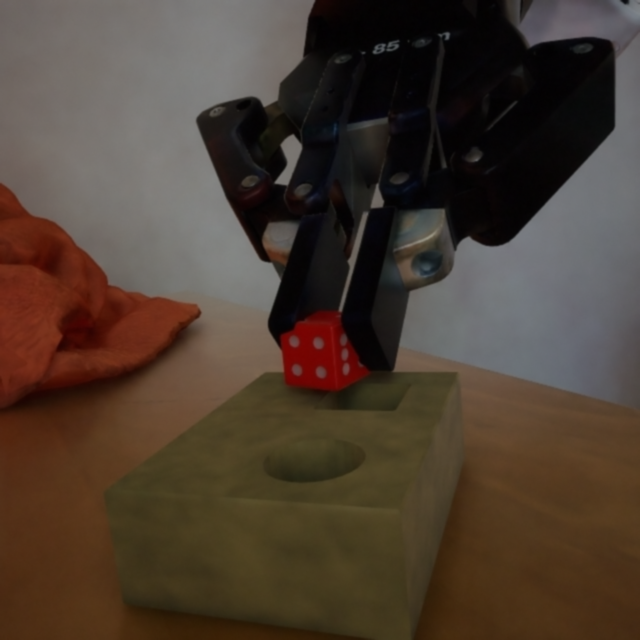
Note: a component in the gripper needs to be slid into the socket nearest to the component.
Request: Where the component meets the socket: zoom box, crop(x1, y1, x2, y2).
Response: crop(140, 270, 450, 580)
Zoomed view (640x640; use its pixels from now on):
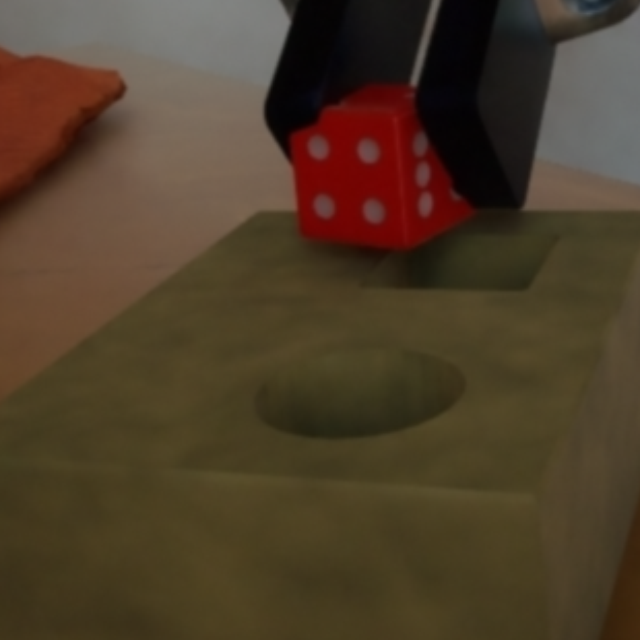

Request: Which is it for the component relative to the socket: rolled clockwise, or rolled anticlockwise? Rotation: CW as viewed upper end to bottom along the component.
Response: Clockwise

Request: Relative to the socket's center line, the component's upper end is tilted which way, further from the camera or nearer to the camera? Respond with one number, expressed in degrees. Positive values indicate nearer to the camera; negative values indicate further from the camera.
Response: -1

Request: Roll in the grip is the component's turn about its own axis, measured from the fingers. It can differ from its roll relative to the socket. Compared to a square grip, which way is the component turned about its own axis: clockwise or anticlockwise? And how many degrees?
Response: Clockwise, 12°

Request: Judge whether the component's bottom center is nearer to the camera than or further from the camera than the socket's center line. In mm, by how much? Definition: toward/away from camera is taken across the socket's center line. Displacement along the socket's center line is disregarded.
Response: Further, 5.4 mm

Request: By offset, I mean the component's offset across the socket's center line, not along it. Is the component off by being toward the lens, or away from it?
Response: Away from the lens, 5.4 mm.

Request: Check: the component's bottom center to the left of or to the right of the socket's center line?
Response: Left

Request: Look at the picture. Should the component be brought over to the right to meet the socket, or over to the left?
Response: right

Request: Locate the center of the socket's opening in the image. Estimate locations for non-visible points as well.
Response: (462, 260)

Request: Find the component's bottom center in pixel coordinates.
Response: (389, 226)

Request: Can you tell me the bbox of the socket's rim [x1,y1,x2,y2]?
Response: [355, 234, 561, 291]

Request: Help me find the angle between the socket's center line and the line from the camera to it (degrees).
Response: 72°

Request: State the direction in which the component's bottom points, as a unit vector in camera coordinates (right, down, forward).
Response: [0.09, 0.98, 0.19]

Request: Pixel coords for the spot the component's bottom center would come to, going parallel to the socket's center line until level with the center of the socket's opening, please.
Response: (392, 252)
